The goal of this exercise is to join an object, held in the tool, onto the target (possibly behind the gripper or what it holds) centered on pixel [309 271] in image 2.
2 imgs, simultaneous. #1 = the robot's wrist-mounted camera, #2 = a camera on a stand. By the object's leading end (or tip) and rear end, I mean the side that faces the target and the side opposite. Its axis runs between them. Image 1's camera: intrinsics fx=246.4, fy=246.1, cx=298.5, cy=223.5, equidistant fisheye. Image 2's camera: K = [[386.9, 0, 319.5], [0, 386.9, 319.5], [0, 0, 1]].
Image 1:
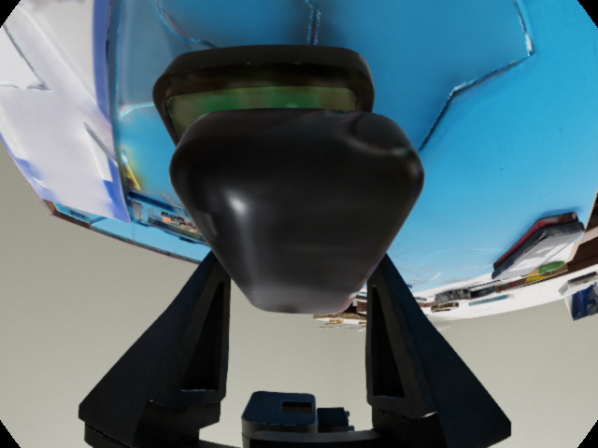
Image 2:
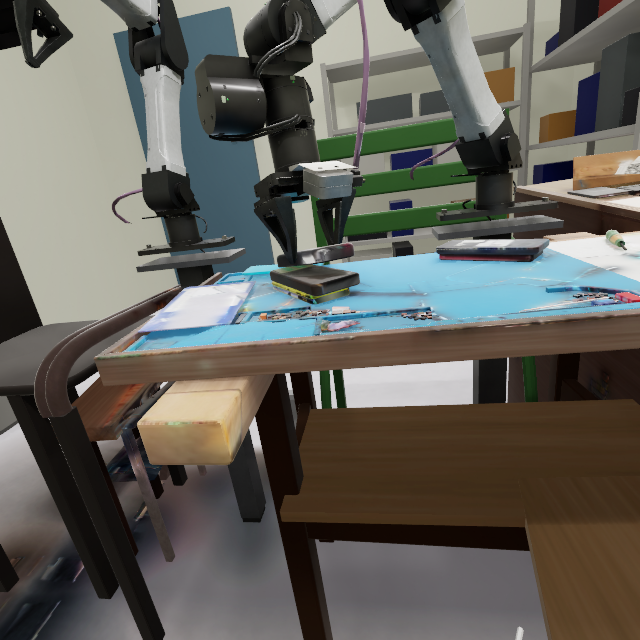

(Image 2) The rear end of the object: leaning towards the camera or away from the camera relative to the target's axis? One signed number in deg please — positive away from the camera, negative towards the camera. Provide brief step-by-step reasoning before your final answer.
If it were straight, the object would be seen about 79° from end-on
It's seen about 87° from end-on
Its rear end leans 87 - 79 = 8° away from the camera, so its leading end points towards the camera
=> 8
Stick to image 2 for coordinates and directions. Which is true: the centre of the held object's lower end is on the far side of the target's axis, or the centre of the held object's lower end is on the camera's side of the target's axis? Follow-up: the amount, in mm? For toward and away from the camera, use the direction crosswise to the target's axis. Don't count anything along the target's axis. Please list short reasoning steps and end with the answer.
Image 2: leading end at [313, 262], target at [309, 271]
Image 1: leading end at [293, 240], target at [278, 217]
Let g be the gap along the axis, d the offset away from image 2's camera, and s the offset to the right in image 2
s ≈ 6.5 mm
In image 2 it looks 11.2 mm out along the axis: 0.98 g + 0.21 d = 11.2
In image 1 it looks 9.0 mm out along the axis: 0.88 g - 0.44 d + 0.16 s = 9.0
Solving: g = 10.7 mm, d = 3.3 mm
=> far side, 3.3 mm
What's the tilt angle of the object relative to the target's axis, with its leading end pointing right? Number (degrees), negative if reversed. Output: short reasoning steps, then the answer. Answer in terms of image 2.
Leading end at [313, 262]
10 mm back along its center line: [312, 254]
If it were straight, that would be at [312, 254]
The difference has a component of 0.4 px left
At about 0.78 px/mm, that's 0.4 / 0.78 = 0.5 mm
Its rear end leans asin(0.5 / 10) = 3° that way, so its leading end points right
=> 3
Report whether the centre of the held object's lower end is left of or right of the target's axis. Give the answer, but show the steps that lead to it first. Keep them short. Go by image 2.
Leading end at [313, 262], target at [309, 271]
Gap along the axis ≈ 10.7 mm
Pushed straight on, it lands at [314, 270]
Its miss has a component of 5.1 px right
Scale that way ≈ 0.78 px/mm
Offset = 5.1 / 0.78 = 6.5 mm
=> right
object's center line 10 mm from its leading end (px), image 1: [292, 262]
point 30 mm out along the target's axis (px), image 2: [306, 248]
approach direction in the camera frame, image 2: [0.13, 0.94, 0.33]
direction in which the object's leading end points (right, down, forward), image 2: [0.18, 0.96, 0.19]
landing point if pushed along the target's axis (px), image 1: [295, 217]
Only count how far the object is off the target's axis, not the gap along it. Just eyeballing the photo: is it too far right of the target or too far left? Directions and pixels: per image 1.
It's too far right.
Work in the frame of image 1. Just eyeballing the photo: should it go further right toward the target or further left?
It should go further left.
